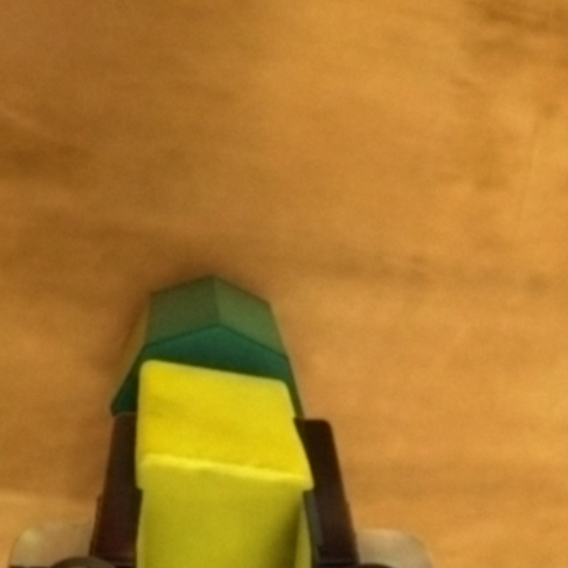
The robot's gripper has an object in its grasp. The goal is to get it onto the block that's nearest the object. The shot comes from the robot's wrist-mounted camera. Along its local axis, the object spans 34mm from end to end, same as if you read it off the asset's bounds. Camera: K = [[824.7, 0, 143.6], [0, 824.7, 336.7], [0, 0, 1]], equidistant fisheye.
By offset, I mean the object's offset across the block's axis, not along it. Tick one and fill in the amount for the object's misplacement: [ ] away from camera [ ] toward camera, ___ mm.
Away from camera, 1.9 mm
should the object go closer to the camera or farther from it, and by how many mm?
closer to the camera, 1.9 mm
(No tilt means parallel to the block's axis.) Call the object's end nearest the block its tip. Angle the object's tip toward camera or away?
away
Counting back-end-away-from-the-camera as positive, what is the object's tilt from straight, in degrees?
5 degrees
